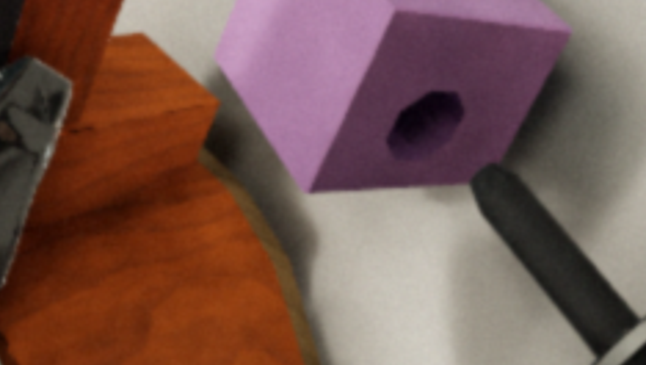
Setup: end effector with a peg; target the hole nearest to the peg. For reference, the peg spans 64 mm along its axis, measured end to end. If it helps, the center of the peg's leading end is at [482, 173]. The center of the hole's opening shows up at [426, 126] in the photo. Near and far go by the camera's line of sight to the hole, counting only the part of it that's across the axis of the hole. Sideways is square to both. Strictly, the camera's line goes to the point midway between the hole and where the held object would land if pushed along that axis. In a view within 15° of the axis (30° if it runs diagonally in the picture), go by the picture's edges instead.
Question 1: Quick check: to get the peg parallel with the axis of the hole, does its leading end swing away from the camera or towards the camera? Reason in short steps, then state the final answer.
If it were straight, the peg would be seen about 58° from end-on
It's seen about 70° from end-on
Its tail end leans 70 - 58 = 12° away from the camera, so its leading end points towards the camera
So: away
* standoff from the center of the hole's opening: 11.3 mm
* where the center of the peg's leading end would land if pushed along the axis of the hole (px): [439, 124]
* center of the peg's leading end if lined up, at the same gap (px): [469, 176]
